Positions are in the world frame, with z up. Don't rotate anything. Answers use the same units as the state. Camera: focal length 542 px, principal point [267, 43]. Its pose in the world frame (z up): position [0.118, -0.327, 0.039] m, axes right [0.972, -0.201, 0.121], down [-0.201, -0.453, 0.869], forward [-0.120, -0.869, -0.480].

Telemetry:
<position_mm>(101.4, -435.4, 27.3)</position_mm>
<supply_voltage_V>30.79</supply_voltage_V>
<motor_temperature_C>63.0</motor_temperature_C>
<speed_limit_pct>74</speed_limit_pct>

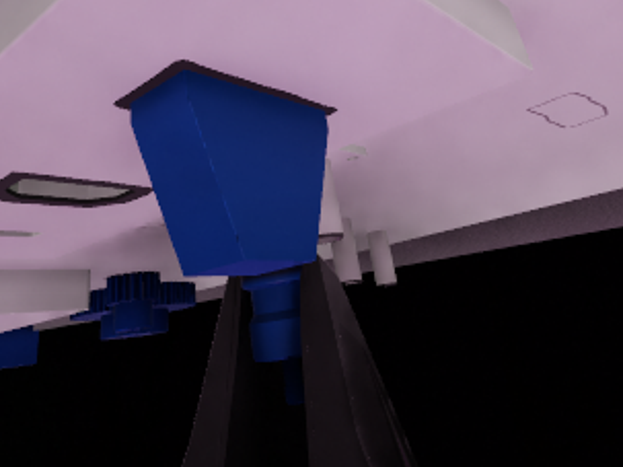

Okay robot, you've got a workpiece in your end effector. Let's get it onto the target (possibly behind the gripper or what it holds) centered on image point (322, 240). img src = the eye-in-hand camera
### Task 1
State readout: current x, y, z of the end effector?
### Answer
(101.4, -435.4, 27.3)
